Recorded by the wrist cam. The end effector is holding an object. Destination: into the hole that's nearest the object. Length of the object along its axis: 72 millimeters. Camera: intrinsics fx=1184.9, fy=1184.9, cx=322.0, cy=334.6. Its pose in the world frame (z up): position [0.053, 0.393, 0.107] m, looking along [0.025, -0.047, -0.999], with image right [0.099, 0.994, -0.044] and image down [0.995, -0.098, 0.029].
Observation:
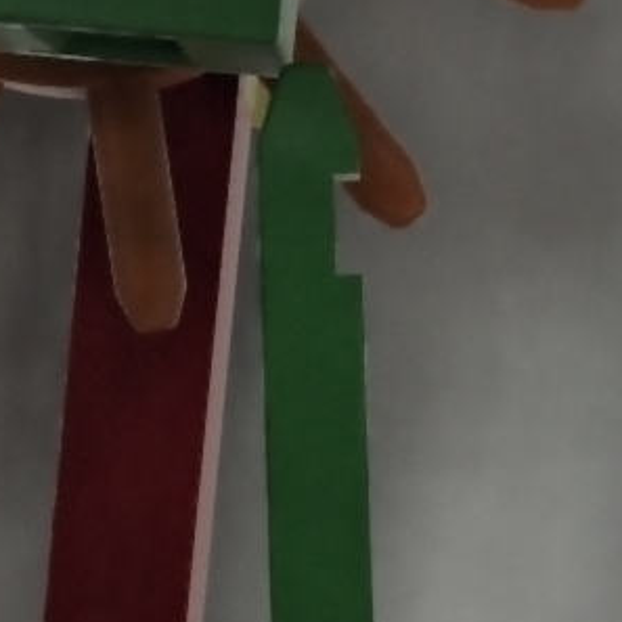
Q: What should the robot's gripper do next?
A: Swing the object's tail end 7° left, pivoting on its leading end. Shift the object 9.5 mm left and 2.7 mm away from the camera. Then push it straight in.
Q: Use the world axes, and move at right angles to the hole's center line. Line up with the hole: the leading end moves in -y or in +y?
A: -y
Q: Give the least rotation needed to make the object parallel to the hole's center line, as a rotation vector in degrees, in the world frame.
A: [0, 0, -7]
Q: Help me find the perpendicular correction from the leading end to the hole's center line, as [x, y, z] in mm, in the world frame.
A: [-1.9, -9.6, -1.2]
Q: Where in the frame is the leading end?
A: (305, 64)
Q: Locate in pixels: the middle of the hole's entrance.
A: (113, 45)
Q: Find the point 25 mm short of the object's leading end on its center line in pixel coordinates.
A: (321, 568)
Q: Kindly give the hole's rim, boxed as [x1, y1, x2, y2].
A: [38, 29, 182, 60]
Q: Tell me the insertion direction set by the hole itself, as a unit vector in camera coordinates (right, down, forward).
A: [0.10, -0.99, -0.05]
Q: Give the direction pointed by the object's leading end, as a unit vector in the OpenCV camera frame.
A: [-0.03, -1.00, -0.04]
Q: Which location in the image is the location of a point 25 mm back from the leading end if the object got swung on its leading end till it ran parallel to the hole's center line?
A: (258, 565)
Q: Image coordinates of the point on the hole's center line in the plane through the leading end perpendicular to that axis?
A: (113, 51)
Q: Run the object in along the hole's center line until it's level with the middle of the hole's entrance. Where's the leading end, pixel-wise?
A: (306, 58)
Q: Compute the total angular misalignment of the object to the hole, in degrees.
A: 7°
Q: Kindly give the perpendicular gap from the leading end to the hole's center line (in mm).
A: 9.9 mm
